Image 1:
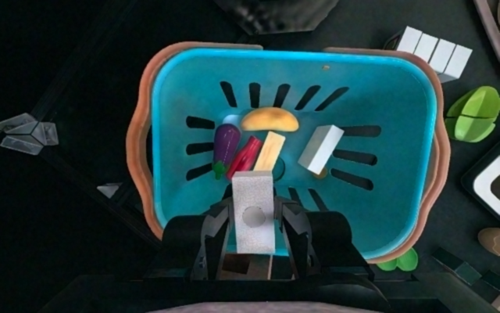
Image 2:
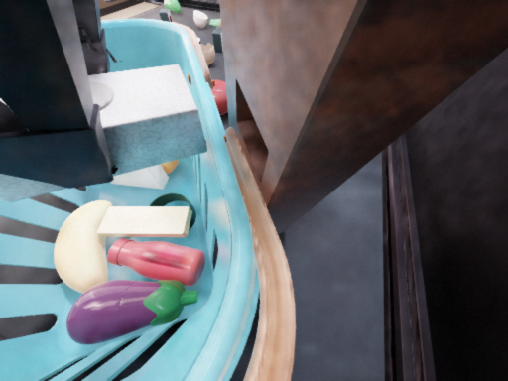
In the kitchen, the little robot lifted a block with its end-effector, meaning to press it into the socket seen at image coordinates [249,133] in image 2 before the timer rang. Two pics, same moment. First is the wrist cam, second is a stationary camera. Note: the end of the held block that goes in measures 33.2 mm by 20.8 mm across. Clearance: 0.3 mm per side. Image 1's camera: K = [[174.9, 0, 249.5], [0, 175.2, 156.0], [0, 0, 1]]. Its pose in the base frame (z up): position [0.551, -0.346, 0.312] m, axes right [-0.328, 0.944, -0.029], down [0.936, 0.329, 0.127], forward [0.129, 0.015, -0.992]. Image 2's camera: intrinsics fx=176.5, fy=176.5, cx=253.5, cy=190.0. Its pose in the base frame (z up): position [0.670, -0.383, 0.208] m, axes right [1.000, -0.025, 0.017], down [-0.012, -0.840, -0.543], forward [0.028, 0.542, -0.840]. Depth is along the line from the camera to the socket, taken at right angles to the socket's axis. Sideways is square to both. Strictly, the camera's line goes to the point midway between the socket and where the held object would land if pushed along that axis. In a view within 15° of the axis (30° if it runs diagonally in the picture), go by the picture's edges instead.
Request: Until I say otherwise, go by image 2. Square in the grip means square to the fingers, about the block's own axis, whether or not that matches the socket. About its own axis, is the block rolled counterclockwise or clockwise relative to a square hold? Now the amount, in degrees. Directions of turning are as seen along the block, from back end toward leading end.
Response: 3 degrees clockwise
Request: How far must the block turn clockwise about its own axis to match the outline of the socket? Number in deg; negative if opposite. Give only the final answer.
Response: +7
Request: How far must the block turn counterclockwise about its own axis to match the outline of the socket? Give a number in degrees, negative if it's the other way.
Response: -7
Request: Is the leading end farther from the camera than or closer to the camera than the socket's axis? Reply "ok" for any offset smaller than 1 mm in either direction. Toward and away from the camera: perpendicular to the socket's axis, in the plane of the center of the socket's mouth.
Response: farther
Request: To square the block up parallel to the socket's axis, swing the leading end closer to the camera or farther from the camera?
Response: closer
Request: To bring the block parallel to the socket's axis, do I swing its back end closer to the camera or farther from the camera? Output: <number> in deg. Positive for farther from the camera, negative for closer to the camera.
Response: +4
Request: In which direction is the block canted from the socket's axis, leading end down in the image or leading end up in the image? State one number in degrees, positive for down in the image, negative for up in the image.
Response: -1
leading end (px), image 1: [256, 245]
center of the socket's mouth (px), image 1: [231, 262]
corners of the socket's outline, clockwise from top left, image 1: [218, 252], [251, 257], [246, 274], [209, 267]
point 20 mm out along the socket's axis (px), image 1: [231, 242]
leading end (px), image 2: [193, 108]
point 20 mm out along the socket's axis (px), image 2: [196, 144]
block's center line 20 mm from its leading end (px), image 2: [143, 118]
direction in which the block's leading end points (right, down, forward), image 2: [0.92, -0.31, 0.25]
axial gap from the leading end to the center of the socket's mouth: 17.4 mm
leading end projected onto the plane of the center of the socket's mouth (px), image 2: [232, 101]
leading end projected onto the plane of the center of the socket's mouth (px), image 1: [255, 263]
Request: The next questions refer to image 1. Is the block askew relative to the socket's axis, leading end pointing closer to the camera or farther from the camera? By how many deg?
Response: 1 degree farther
